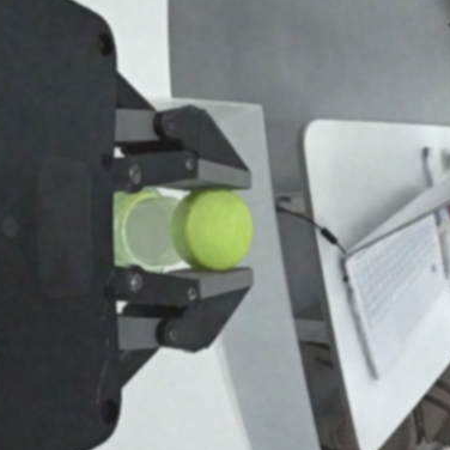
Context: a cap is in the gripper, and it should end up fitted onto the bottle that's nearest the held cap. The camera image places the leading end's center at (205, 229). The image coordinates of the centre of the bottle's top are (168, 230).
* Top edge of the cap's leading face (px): (203, 189)
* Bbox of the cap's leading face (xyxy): [169, 189, 237, 269]
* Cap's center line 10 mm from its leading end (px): (218, 229)
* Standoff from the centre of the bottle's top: 8 mm
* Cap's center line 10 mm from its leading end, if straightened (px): (222, 228)
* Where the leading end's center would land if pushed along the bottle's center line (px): (192, 230)
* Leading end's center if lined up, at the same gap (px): (180, 230)

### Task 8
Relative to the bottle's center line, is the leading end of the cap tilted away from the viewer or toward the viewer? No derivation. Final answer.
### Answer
Away

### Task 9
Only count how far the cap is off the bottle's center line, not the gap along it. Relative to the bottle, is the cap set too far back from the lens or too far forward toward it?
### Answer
Too far back from the lens, 12 mm.

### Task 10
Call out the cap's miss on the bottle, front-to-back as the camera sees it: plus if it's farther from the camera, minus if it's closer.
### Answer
+12 mm

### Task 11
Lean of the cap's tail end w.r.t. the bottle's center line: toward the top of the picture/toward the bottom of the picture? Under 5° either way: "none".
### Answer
none

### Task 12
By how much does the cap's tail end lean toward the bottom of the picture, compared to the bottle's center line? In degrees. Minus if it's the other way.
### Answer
0.8
